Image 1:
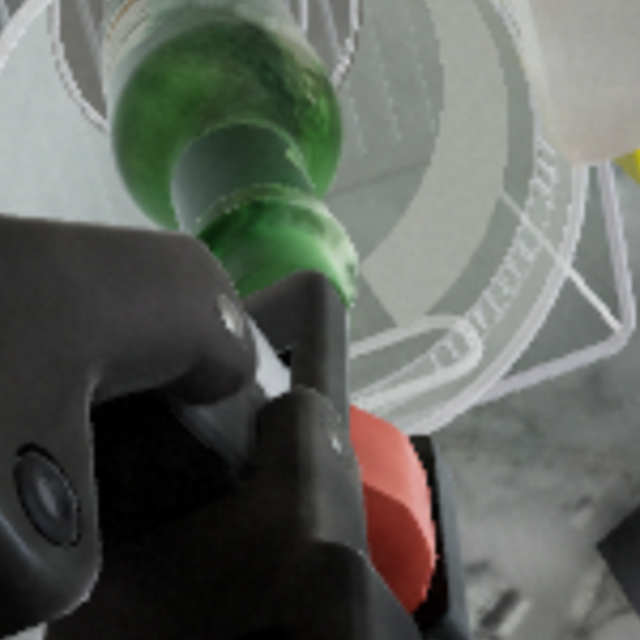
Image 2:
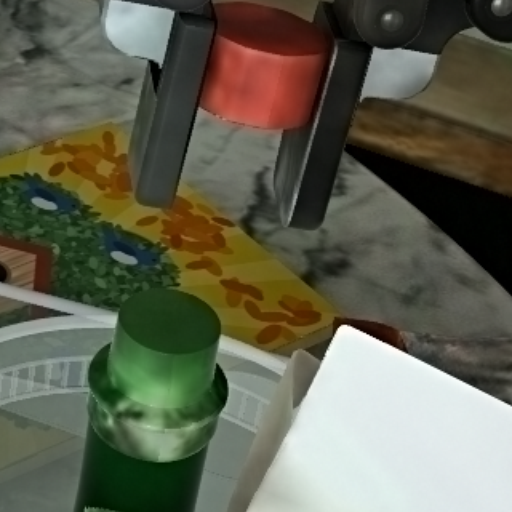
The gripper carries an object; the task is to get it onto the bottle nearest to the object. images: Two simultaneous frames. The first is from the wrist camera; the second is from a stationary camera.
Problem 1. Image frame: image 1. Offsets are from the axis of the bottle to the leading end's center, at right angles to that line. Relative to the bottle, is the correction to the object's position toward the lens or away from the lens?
Away from the lens

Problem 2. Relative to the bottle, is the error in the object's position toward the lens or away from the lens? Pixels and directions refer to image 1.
Toward the lens

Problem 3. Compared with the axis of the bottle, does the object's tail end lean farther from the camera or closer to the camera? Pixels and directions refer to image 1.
Closer

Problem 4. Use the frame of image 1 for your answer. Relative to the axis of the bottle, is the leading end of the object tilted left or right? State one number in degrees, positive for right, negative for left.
+10

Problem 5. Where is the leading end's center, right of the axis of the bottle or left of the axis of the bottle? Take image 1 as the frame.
Left
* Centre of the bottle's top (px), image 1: [284, 326]
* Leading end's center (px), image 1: [321, 489]
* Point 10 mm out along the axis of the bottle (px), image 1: [294, 358]
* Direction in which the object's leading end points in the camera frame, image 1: [-0.01, -0.35, 0.94]
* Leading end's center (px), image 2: [247, 100]
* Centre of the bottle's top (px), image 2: [169, 320]
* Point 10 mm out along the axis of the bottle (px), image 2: [177, 280]
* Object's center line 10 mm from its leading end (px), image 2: [260, 50]
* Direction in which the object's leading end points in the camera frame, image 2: [-0.20, 0.87, 0.46]
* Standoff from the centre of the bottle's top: 52 mm
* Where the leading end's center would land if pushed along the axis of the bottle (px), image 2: [203, 322]
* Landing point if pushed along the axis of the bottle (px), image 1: [259, 293]
